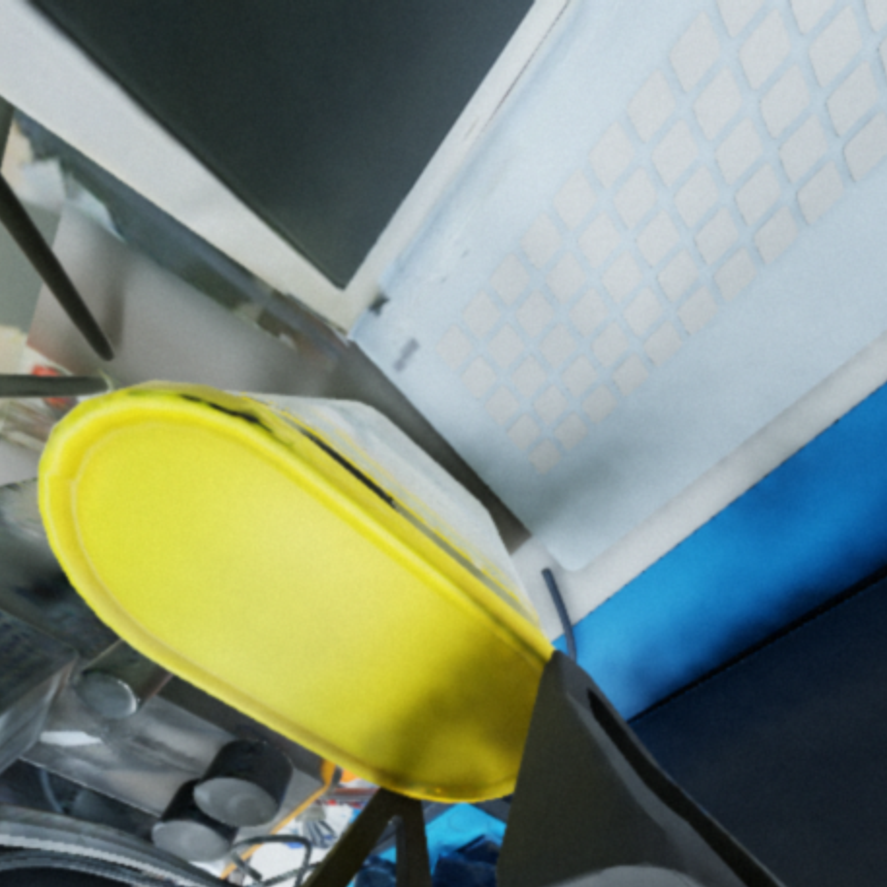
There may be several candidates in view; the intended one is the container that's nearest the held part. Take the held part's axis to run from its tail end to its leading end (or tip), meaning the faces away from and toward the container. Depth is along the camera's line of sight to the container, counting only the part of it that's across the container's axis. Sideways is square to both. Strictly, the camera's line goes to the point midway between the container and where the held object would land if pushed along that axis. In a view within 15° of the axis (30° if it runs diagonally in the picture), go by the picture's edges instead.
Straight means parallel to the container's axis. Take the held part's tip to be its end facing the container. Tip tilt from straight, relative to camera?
5° toward the camera.
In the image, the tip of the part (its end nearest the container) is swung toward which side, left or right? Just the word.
right
